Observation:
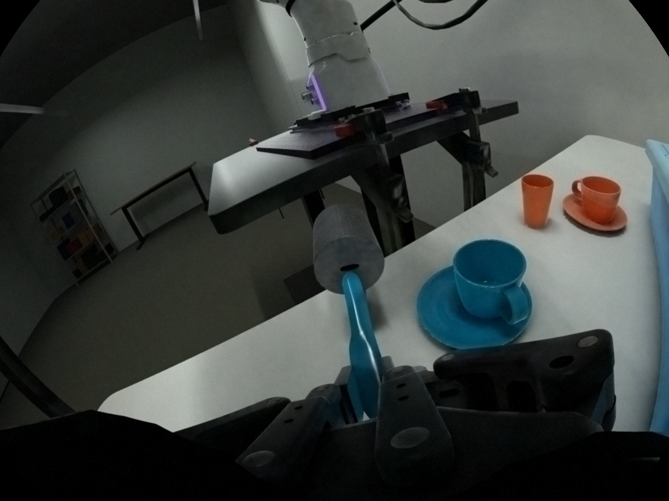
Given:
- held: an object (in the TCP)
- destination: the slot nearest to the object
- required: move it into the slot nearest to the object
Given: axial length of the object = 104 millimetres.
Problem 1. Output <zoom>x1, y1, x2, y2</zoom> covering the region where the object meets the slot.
<zoom>300, 230, 400, 330</zoom>
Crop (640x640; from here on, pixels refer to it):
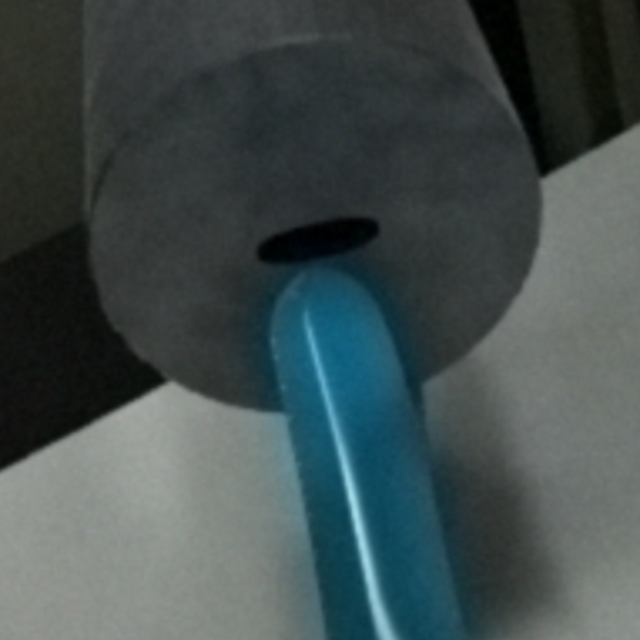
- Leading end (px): [313, 273]
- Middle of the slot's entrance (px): [318, 241]
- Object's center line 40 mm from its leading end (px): [387, 602]
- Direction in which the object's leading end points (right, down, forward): [-0.13, -0.67, 0.73]
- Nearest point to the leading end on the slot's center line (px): [321, 256]
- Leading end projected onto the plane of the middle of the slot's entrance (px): [310, 257]
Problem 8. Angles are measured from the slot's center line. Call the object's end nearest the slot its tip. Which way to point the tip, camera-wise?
Away from the camera.
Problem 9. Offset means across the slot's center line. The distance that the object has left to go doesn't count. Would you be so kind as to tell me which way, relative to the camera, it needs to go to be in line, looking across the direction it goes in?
Toward the camera
